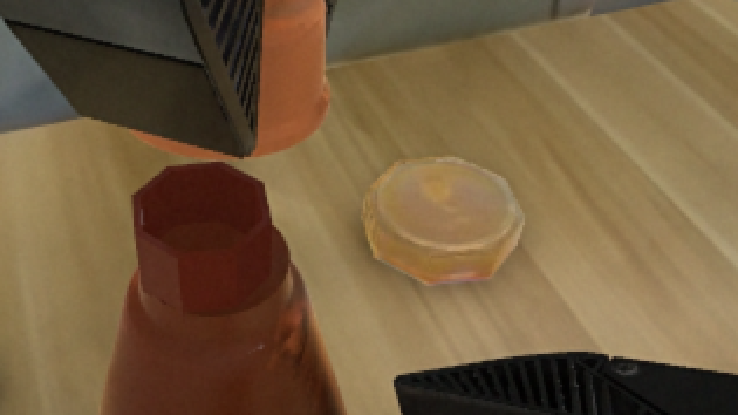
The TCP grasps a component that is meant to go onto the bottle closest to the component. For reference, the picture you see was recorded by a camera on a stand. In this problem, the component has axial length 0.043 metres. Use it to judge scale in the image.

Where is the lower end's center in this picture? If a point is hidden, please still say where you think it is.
[222, 102]
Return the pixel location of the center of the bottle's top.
[200, 207]
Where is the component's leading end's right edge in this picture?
[328, 100]
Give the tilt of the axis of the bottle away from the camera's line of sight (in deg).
47°
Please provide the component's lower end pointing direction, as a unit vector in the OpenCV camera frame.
[0.03, 0.75, 0.66]
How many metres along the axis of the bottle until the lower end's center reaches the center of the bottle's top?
0.0221 m
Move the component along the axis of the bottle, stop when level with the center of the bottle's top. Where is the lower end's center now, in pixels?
[224, 207]
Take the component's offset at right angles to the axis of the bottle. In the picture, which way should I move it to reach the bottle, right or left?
left
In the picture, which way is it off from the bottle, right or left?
right
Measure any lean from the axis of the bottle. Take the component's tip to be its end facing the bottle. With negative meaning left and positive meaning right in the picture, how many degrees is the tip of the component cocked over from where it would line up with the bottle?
-2°
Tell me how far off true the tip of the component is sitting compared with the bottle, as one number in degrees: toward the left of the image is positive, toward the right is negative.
2°
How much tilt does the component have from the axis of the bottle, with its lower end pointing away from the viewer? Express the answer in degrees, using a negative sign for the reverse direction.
-6
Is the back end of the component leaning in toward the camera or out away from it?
away
